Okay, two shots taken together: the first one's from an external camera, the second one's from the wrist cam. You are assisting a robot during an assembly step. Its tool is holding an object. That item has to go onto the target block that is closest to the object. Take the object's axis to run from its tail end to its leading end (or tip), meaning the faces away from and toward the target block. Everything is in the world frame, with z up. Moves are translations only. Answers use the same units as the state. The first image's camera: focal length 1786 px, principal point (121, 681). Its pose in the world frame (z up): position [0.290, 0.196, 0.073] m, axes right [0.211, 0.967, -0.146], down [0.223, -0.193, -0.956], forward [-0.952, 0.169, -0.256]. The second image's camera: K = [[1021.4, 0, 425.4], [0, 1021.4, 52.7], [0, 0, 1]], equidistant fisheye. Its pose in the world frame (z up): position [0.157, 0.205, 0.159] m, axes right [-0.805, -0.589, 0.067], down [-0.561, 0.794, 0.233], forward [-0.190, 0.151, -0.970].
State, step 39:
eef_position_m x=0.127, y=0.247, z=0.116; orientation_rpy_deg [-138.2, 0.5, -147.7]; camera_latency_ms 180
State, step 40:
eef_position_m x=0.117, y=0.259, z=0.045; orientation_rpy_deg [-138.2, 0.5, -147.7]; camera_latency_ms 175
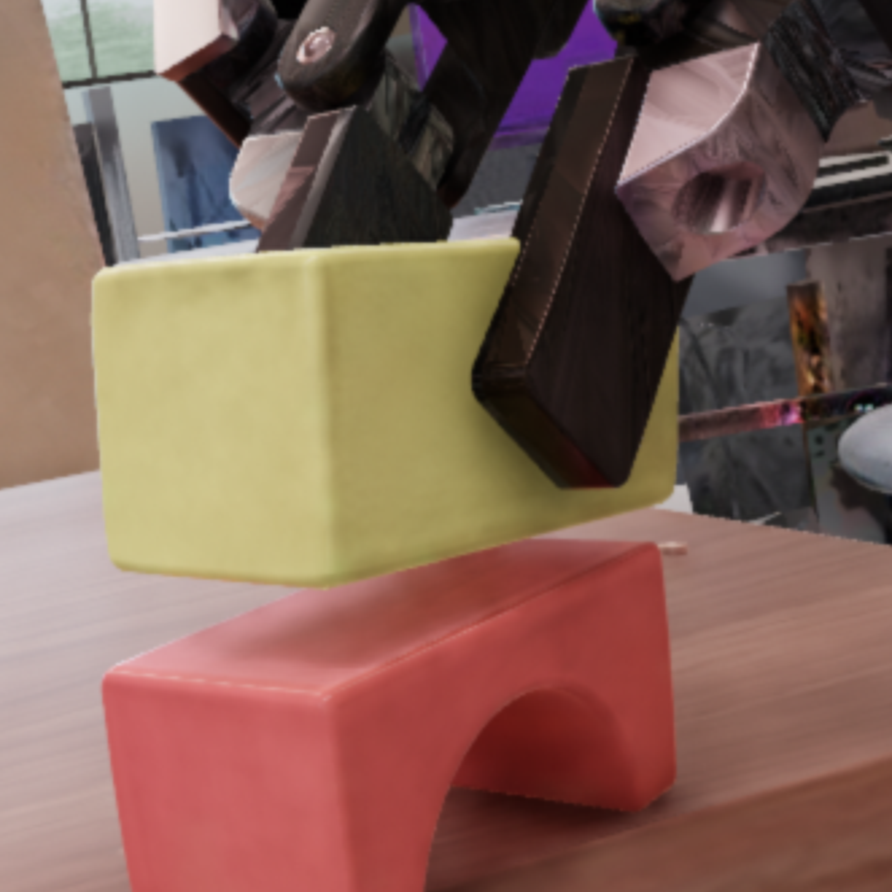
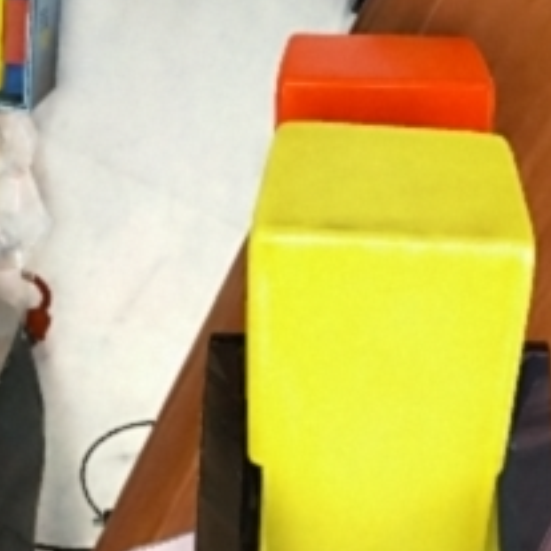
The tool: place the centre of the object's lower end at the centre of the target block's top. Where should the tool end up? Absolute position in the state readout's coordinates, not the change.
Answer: x=0.119, y=0.256, z=0.039

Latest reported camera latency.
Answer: 175 ms

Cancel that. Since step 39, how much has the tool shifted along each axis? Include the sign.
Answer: x=-0.010, y=0.012, z=-0.071
